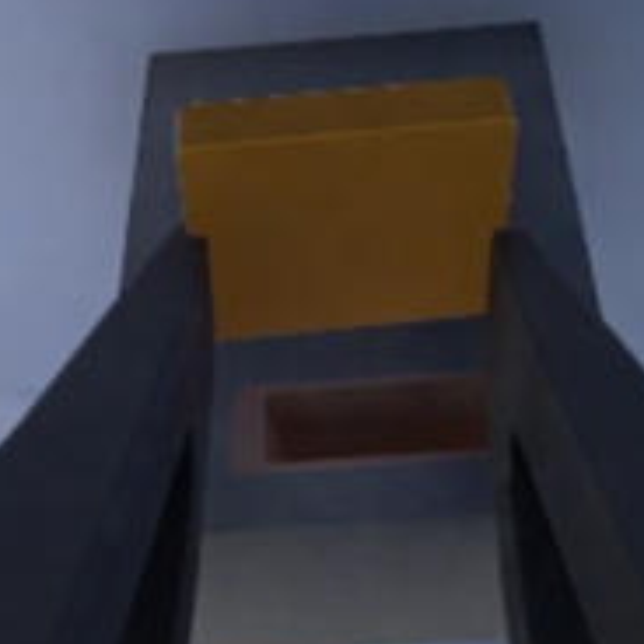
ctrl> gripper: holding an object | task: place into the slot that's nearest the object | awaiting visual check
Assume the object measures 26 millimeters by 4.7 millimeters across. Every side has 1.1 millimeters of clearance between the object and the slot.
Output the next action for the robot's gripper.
Swing the object's back end 4.7° left, pivoting on its leading end. Turn it 4.4° clockwise, as seen from its back end. Shift the object 3.7 mm right. Then push it straight in.

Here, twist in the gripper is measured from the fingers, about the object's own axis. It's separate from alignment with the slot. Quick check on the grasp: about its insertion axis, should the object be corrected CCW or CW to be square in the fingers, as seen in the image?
CW

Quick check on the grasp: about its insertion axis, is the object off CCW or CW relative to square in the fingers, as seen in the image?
CCW

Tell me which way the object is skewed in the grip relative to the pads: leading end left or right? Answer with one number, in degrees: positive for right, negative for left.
+1.5

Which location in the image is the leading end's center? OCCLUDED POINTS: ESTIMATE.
(349, 304)

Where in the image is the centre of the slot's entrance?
(406, 417)

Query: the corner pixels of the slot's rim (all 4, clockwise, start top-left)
(265, 393), (543, 373), (555, 444), (264, 464)

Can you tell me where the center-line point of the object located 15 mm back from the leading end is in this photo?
(346, 199)

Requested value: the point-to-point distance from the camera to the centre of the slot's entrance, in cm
13.7 cm

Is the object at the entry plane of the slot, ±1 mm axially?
No

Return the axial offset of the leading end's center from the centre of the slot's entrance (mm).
21.3

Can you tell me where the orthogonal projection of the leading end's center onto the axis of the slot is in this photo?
(390, 297)

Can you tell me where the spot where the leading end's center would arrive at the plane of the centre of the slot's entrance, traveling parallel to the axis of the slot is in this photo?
(369, 424)
